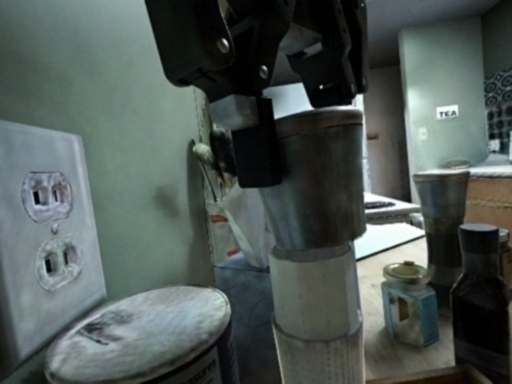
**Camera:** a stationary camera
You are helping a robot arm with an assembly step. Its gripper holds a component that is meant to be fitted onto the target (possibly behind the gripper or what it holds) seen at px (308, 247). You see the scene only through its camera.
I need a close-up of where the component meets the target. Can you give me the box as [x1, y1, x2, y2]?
[200, 50, 450, 300]
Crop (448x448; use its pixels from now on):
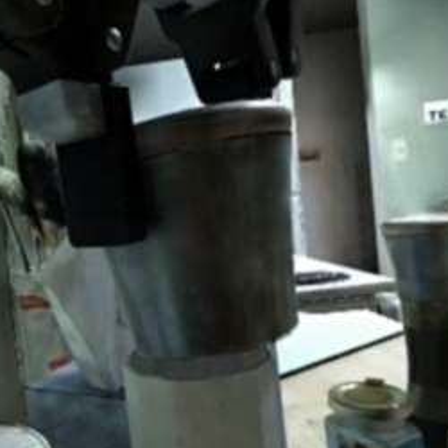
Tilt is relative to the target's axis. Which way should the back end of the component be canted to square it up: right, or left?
It should be canted right.
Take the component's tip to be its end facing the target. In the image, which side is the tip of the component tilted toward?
Right
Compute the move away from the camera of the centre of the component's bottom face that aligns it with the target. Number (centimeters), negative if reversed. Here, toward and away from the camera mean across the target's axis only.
-0.6
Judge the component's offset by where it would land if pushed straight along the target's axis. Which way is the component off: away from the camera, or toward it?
away
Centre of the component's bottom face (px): (214, 332)
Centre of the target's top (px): (194, 354)
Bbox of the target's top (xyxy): [123, 335, 271, 380]
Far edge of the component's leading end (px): (210, 315)
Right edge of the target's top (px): (270, 350)
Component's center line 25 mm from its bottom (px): (197, 252)
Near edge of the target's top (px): (195, 380)
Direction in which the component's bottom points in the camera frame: [0.21, 0.98, 0.05]
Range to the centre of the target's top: 14.5 cm
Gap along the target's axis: 0.5 cm
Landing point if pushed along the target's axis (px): (215, 347)
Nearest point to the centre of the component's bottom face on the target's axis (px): (192, 339)
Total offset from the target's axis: 0.9 cm
